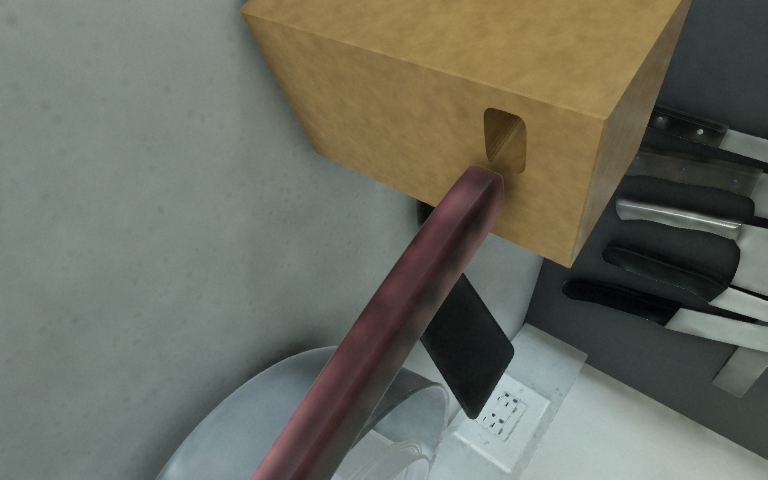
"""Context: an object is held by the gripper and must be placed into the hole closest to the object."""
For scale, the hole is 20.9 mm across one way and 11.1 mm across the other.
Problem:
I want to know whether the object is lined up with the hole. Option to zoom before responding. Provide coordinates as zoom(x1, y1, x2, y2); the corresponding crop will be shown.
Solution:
zoom(210, 30, 610, 430)
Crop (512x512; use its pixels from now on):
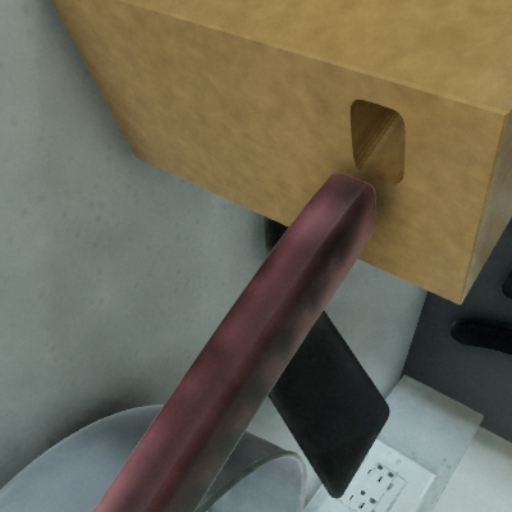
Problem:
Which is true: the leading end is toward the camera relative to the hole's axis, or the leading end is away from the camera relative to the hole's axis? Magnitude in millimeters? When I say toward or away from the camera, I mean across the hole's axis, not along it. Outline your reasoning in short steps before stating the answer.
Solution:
Leading end at (361, 191), hole at (377, 144)
Gap along the axis ≈ 8.2 mm
Pushed straight in, it lands at (383, 159)
Its miss has a component of 10.0 px away from the camera
Scale that way ≈ 3.12 px/mm
Offset = 10.0 / 3.12 = 3.2 mm
Answer: Away, 3.2 mm
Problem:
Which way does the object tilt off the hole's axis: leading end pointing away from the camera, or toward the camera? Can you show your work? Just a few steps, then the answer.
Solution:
If it were straight, the object would be seen about 59° from end-on
It's seen about 64° from end-on
Its tail end leans 64 - 59 = 5° away from the camera, so its leading end points toward the camera
Answer: Toward
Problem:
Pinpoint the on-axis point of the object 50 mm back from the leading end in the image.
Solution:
(206, 414)
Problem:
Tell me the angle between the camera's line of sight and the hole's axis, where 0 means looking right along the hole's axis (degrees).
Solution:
55°
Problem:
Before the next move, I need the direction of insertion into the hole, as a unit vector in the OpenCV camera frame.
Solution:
[0.57, -0.77, 0.30]
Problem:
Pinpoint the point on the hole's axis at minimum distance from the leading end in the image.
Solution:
(355, 175)
